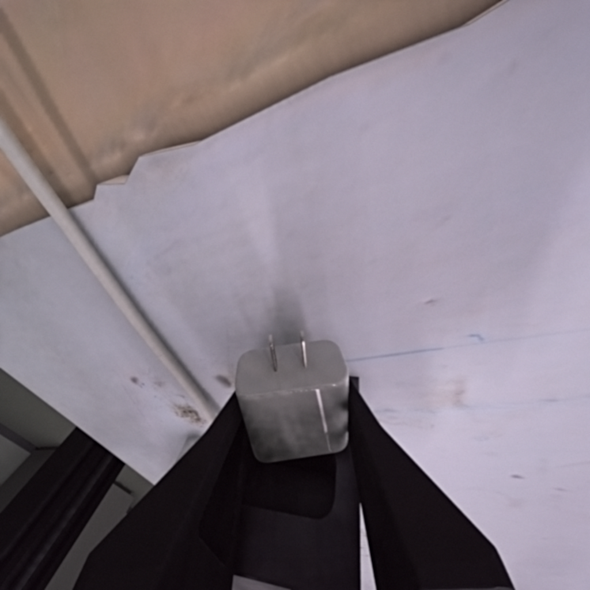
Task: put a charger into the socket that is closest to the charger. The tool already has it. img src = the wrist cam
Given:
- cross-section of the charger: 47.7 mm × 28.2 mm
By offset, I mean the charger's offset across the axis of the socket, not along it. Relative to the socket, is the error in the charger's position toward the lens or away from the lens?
Away from the lens
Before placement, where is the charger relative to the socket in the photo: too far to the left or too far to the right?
It's too far to the right.
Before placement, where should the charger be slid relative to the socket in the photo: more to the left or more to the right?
It should be slid more to the left.
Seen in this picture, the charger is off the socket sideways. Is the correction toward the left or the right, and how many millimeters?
Toward the left, 11.7 mm
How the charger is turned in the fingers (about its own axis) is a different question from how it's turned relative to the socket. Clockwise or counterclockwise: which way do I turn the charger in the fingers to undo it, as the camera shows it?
clockwise
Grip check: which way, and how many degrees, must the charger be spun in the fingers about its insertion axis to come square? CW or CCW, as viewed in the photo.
CW 6°
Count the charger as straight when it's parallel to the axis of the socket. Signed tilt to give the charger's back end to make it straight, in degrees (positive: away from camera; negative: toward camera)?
-4°
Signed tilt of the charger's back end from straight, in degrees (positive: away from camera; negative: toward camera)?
+4°
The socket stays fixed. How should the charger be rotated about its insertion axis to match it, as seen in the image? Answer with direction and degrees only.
clockwise 17 degrees
